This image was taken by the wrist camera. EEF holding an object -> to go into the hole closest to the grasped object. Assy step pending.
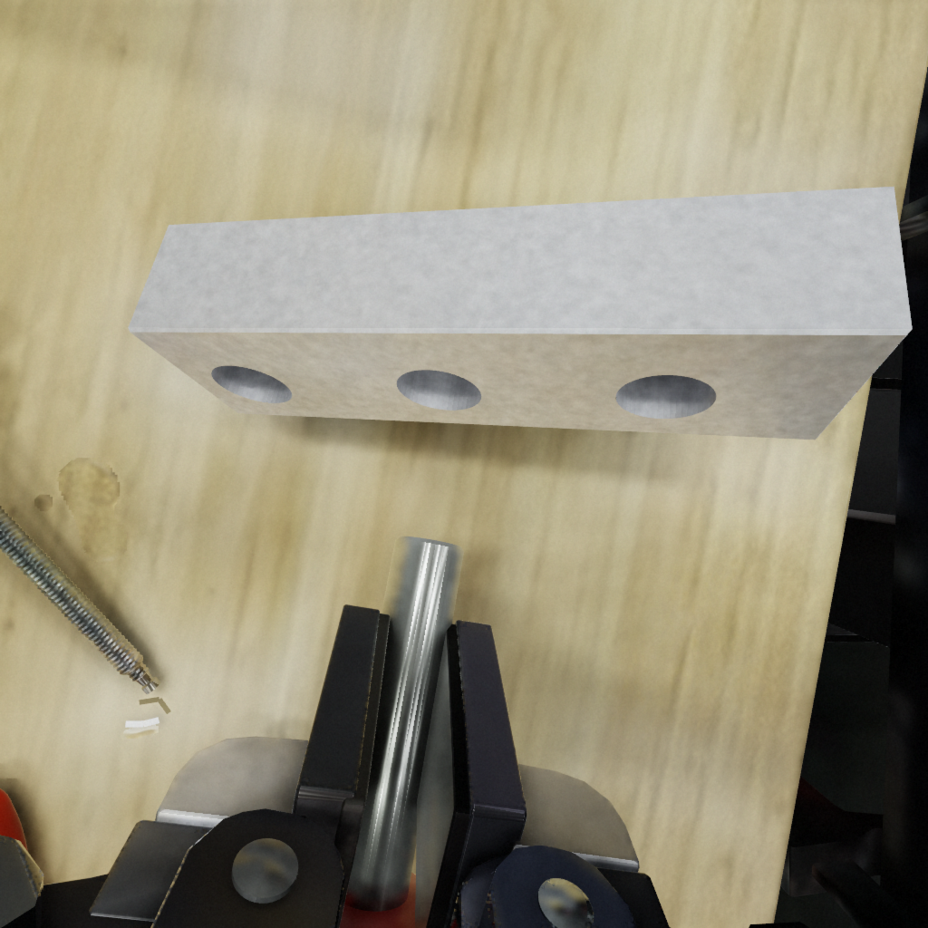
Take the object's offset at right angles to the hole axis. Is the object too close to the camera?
No.
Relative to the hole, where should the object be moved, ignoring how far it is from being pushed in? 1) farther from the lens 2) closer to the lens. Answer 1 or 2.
2
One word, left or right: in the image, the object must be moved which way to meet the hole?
left
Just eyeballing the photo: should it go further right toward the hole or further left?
It should go further left.
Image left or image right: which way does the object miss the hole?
Image right
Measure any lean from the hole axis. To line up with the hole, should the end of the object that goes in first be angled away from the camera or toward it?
away
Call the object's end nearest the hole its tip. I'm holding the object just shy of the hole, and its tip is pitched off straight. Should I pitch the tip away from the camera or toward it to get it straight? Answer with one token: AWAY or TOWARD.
AWAY
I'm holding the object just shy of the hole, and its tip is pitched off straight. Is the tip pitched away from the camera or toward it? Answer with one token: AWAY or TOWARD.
TOWARD
